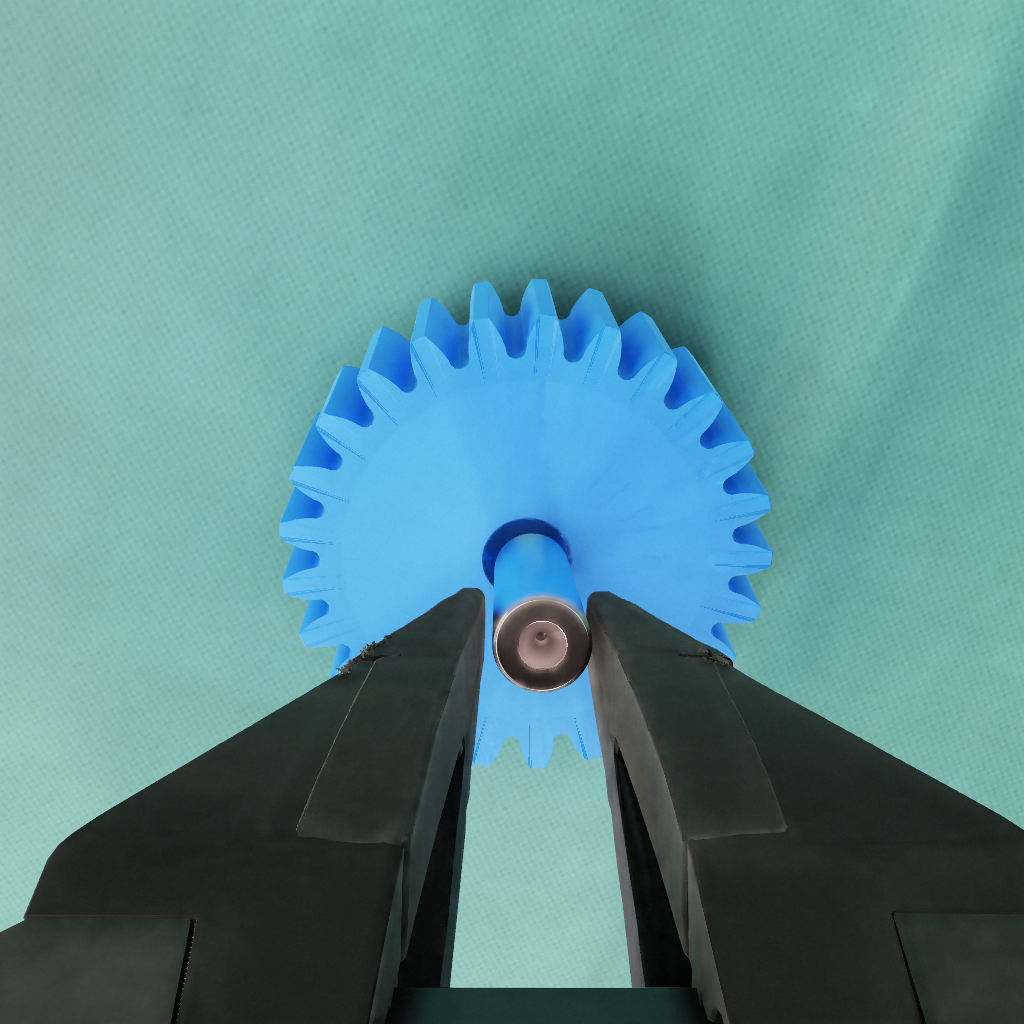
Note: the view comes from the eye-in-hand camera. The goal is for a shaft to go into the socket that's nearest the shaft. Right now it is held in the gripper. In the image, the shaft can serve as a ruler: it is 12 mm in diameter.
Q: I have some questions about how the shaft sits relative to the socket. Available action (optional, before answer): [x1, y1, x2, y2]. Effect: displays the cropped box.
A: [380, 410, 760, 790]
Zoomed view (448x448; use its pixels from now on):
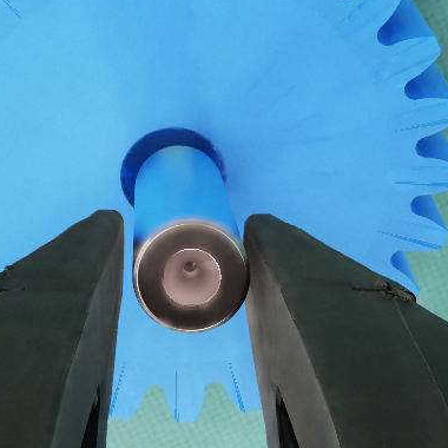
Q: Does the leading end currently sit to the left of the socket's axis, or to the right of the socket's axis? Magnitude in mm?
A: 0.6 mm right
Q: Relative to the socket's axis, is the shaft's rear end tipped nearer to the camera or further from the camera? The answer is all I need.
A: nearer
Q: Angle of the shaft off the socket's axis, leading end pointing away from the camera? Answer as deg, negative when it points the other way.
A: 14
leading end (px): [178, 188]
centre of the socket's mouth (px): [173, 176]
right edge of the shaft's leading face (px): [222, 184]
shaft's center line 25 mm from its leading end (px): [184, 226]
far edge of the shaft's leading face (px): [182, 231]
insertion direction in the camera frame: [-0.02, -0.37, 0.93]
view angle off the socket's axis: 24°
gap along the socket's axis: 4.1 mm
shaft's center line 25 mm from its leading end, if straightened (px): [187, 274]
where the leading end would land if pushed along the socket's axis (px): [177, 176]
